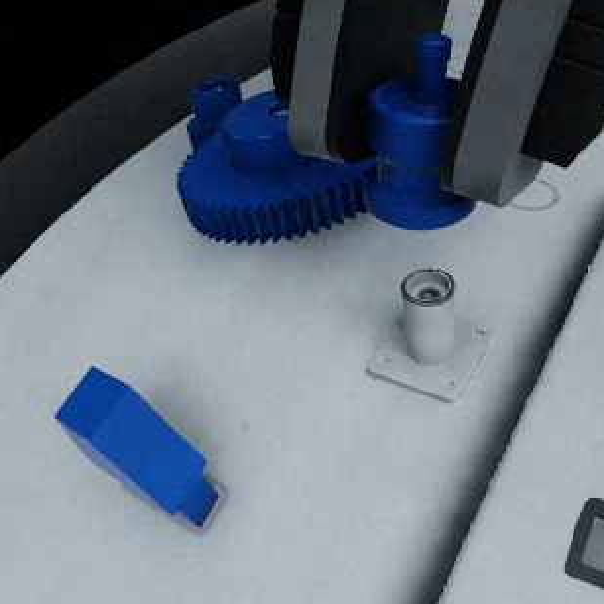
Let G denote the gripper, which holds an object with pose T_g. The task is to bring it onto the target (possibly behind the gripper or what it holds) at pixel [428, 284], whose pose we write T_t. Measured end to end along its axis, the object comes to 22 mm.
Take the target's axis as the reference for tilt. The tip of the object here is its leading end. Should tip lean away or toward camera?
toward

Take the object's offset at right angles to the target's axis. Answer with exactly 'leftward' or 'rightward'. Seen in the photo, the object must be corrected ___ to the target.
rightward

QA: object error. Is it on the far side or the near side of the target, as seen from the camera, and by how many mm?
Near side, 1 mm

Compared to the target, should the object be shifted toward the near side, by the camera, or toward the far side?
Toward the far side, 1 mm.

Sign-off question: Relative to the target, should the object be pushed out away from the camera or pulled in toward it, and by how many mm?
Out away from the camera, 1 mm

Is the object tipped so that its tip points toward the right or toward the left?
Its tip points toward the left.

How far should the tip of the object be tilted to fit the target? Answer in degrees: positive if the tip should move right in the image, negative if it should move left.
+4°

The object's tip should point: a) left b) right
b
